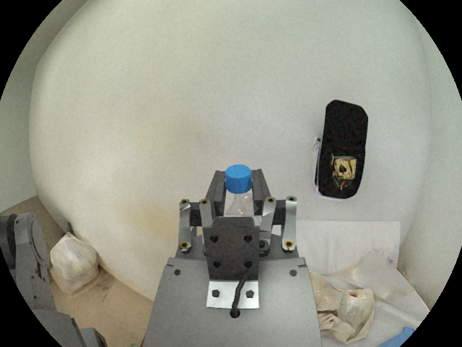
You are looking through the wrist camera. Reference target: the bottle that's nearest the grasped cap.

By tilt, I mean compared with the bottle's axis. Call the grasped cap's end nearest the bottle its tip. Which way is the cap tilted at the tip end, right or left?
Right

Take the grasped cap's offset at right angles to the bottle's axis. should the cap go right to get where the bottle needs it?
yes

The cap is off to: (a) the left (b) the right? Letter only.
a

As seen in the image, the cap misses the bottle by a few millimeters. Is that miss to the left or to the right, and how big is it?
To the left, 9 mm

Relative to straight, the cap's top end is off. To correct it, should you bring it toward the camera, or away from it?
away

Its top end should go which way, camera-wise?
Away from the camera.
